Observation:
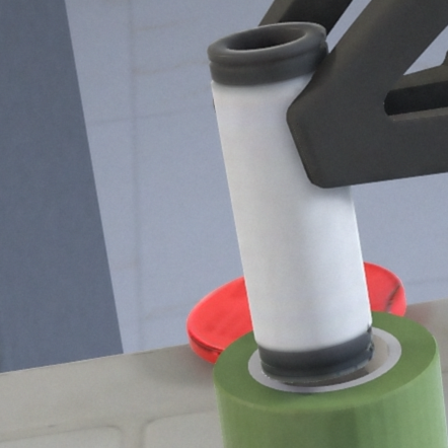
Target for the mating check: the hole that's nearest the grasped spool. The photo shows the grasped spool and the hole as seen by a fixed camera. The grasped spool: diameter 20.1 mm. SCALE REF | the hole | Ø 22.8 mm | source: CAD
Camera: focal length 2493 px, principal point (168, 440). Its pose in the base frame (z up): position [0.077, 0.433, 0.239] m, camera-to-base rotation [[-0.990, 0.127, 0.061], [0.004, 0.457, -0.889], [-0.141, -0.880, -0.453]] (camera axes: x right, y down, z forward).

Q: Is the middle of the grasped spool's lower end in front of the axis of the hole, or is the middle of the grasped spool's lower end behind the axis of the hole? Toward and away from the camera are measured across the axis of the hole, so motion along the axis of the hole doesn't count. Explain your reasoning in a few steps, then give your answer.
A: Lower end at (318, 361), hole at (324, 357)
Gap along the axis ≈ 2.0 mm
Pushed straight in, it lands at (319, 371)
Its miss has a component of 13.8 px toward the viewer
Scale that way ≈ 2.51 px/mm
Offset = 13.8 / 2.51 = 5.5 mm
Final answer: in front
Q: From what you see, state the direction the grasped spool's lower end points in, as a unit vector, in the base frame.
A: [-0.03, 0.09, -1.00]
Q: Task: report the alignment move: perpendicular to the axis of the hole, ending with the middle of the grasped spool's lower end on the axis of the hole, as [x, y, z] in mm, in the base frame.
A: [-1.1, -5.5, 0.0]
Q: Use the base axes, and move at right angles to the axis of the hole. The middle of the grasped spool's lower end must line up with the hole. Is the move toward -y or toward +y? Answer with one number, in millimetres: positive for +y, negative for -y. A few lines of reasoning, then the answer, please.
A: Move to the right ≈ 1.1 mm, along [-1.00, 0.00, 0.00]
Move away from the viewer ≈ 5.5 mm, along [0.00, -1.00, 0.00]
y: 1.1 × 0.0 + 5.5 × -1.0 = -5.5 mm
Final answer: -5.5
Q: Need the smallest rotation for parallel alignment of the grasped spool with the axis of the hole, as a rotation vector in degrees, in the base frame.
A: [-5, -2, 0]
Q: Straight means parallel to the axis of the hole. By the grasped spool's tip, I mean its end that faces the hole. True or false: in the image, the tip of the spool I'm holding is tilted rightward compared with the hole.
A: True
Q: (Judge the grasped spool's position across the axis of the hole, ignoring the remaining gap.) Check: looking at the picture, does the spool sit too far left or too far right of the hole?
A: Too far left
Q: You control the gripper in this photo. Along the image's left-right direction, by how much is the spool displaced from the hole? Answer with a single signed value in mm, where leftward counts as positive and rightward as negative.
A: +1.1 mm
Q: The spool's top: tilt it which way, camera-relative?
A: Toward the camera.
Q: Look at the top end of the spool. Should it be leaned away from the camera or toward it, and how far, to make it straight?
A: Toward the camera, 5 degrees
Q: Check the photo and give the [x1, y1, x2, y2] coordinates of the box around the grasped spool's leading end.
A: [261, 339, 375, 383]
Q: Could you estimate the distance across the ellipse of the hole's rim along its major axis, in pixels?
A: 131 px
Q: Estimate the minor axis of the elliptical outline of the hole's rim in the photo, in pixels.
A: 56 px
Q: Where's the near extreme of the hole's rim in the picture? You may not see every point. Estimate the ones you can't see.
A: (328, 386)
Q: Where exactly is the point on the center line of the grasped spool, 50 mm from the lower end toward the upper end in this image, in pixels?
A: (272, 79)
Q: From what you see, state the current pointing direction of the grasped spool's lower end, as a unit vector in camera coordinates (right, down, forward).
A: [0.17, 0.91, 0.37]
